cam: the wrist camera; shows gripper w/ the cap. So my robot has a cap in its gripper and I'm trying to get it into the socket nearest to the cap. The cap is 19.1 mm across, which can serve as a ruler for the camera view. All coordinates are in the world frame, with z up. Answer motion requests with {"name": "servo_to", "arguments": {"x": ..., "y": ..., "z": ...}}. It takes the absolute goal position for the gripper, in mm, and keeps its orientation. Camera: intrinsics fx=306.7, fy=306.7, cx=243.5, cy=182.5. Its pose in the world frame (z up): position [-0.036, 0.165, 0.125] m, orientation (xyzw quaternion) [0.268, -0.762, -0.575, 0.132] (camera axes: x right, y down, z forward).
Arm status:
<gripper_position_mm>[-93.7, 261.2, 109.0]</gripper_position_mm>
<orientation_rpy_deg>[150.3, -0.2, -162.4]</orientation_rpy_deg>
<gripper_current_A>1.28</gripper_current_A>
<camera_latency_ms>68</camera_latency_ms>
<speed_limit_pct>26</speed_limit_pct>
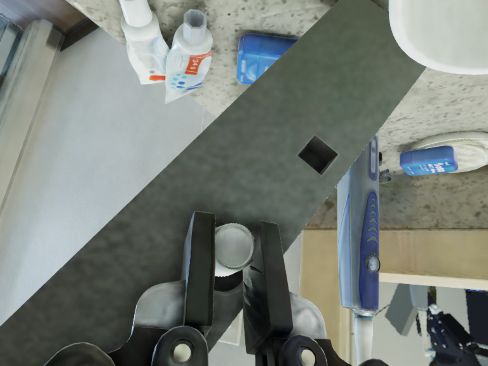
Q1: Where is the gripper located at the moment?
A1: [-93.7, 261.2, 109.0]
